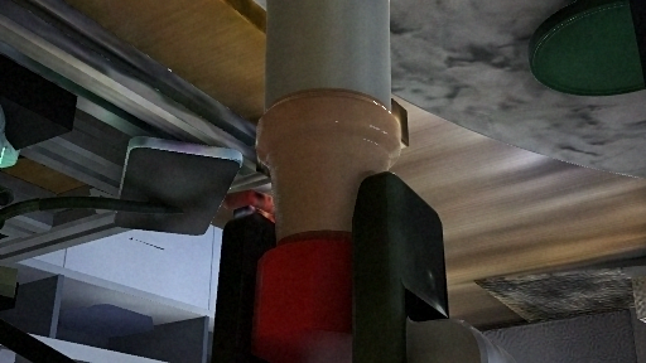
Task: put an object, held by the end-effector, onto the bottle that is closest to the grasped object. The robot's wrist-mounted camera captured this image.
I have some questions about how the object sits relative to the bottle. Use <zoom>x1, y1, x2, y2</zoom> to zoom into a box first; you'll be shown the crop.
<zoom>220, 143, 440, 363</zoom>
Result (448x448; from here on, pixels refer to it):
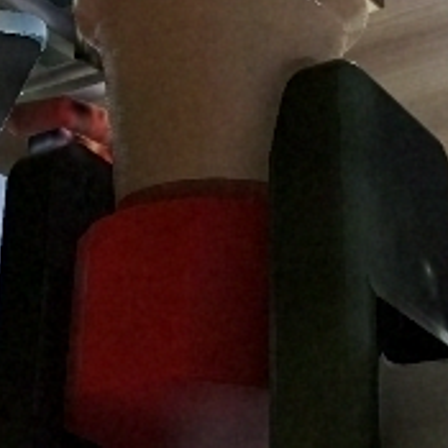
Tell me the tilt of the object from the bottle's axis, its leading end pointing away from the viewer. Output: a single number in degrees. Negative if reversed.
7
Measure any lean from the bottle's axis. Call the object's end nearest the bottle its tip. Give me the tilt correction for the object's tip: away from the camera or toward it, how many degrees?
Toward the camera, 7°
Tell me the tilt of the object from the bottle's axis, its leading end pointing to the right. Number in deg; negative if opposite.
1
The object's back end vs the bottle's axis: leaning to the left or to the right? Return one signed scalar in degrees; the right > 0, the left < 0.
-1
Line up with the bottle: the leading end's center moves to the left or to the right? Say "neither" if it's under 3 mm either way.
neither
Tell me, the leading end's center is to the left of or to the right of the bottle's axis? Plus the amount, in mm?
0.4 mm left
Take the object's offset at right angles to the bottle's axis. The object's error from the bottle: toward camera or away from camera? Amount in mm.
Away from camera, 3.9 mm.
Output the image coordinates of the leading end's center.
[214, 257]
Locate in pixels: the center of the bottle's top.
[219, 213]
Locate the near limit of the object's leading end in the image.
[215, 196]
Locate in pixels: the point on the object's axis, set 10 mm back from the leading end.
[211, 368]
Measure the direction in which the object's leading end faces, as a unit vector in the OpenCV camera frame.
[0.03, -0.87, 0.50]
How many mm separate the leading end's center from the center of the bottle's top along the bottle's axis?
2.7 mm
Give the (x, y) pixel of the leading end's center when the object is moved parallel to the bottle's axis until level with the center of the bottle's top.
[214, 227]
